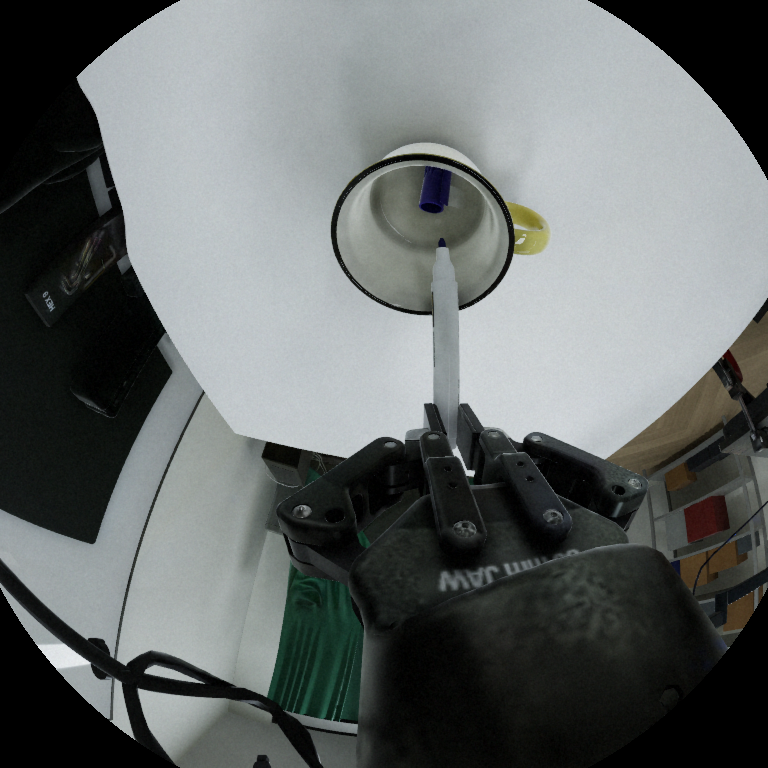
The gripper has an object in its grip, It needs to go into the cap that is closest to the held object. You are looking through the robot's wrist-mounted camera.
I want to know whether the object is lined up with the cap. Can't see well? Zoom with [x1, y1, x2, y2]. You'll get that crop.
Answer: [410, 180, 520, 290]
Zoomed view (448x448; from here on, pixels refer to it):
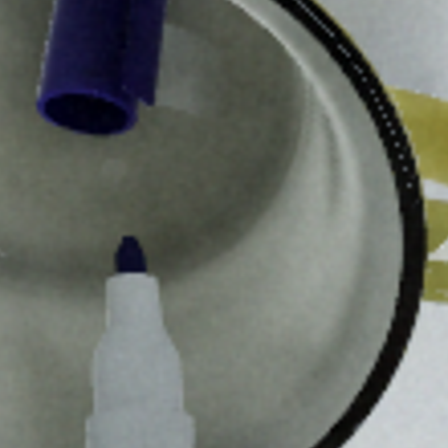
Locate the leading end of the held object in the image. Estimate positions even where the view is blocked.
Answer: [128, 235]
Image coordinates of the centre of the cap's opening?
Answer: [86, 114]
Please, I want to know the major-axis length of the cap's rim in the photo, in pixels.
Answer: 87
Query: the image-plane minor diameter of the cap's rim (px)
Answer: 38
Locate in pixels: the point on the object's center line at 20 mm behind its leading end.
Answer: [136, 363]
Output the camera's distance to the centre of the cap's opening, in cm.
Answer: 19.7 cm
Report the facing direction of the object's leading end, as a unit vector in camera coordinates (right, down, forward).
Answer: [-0.01, -1.00, -0.06]
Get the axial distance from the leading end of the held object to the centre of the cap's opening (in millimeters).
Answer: 22
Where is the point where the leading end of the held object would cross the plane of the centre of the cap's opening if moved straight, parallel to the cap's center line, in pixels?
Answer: [147, 108]
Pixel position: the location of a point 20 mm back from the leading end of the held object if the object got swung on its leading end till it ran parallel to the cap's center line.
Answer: [108, 362]
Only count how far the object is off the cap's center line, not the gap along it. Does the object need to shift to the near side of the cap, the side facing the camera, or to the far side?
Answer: far
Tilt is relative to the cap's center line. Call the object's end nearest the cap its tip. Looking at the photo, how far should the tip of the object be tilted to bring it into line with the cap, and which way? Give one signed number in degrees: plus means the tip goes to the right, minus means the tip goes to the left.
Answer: 11°
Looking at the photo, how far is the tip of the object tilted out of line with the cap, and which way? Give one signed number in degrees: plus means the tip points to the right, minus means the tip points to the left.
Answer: -11°
